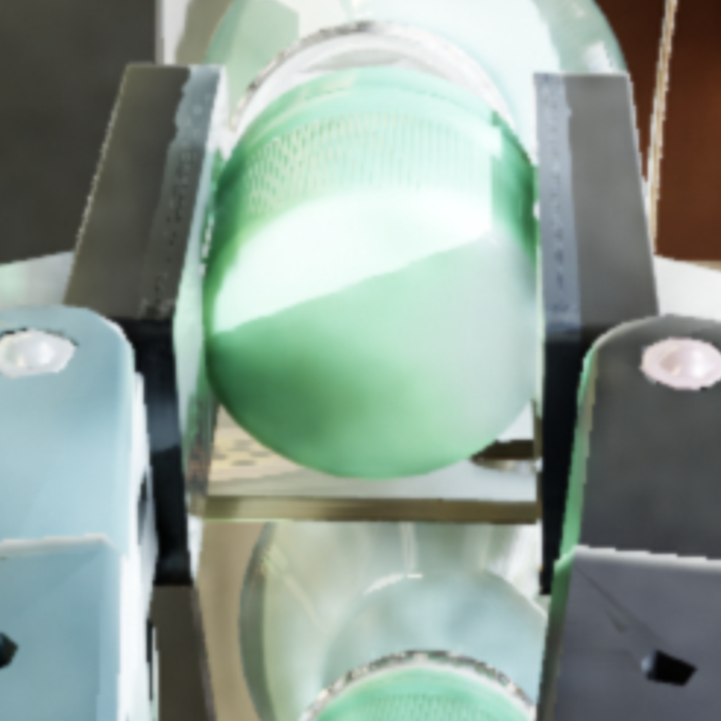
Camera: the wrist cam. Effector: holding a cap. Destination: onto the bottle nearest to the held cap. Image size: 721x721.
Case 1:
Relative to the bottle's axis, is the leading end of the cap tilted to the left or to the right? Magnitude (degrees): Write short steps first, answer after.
Leading end at (380, 207)
10 mm back along its center line: (375, 278)
If it were straight, that would be at (369, 222)
The difference has a component of 5.5 px to the right
At about 13.64 px/mm, that's 5.5 / 13.64 = 0.4 mm
Its tail end leans asin(0.4 / 10) = 2° that way, so its leading end points to the left
Final answer: left, 2°
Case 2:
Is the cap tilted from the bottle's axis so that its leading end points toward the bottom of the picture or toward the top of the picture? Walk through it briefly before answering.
Leading end at (380, 207)
10 mm back along its center line: (375, 278)
If it were straight, that would be at (369, 222)
The difference has a component of 57.2 px toward the bottom of the picture
At about 13.58 px/mm, that's 57.2 / 13.58 = 4.2 mm
Its tail end leans asin(4.2 / 10) = 25° that way, so its leading end points toward the top of the picture
Final answer: up
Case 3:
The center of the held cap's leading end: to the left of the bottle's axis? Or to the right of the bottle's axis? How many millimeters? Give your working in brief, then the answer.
Leading end at (380, 207), bottle at (353, 190)
Gap along the axis ≈ 6.6 mm
Pushed straight on, it lands at (387, 198)
Its miss has a component of 34.5 px to the right
Scale that way ≈ 12.43 px/mm
Offset = 34.5 / 12.43 = 2.8 mm
Final answer: right, 2.8 mm
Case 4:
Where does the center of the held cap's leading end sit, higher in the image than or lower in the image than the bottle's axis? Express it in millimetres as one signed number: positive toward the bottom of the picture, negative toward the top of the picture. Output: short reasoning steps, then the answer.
Leading end at (380, 207), bottle at (353, 190)
Gap along the axis ≈ 6.6 mm
Pushed straight on, it lands at (387, 198)
Its miss has a component of 7.9 px toward the bottom of the picture
Scale that way ≈ 12.41 px/mm
Offset = 7.9 / 12.41 = 0.6 mm
Final answer: 0.6
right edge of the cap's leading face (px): (541, 205)
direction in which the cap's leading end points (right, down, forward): [0.02, -0.52, 0.86]
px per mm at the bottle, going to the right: 12.4
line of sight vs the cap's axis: 31°
